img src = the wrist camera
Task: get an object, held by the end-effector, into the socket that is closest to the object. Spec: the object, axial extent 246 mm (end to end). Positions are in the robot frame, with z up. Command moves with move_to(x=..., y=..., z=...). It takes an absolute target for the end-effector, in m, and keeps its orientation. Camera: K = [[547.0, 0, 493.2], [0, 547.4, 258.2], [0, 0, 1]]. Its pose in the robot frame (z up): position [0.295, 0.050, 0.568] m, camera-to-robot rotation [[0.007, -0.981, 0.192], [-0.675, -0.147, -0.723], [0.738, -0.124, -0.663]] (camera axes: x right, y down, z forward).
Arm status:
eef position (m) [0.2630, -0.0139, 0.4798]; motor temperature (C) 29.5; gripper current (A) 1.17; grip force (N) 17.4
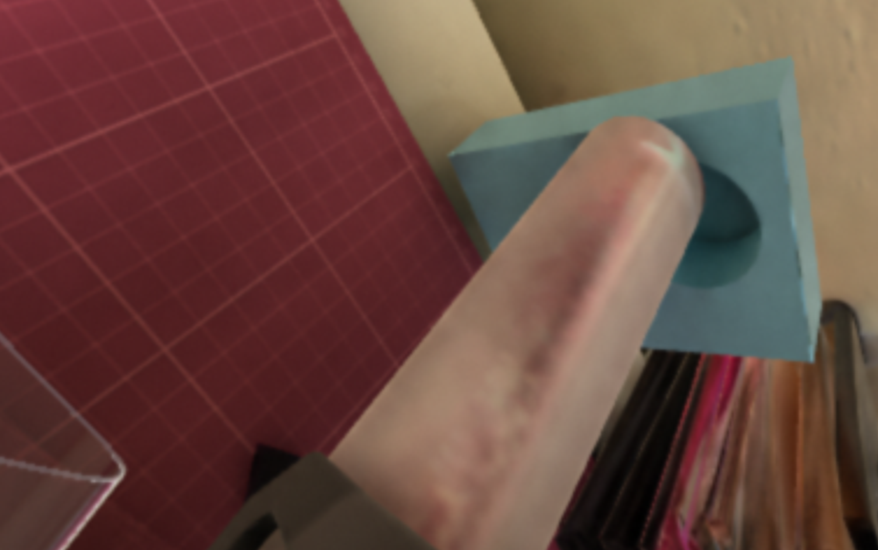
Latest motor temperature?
29.5 C
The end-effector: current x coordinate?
0.2630
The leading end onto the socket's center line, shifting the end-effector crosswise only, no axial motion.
move_to(x=0.2493, y=-0.0279, z=0.4871)
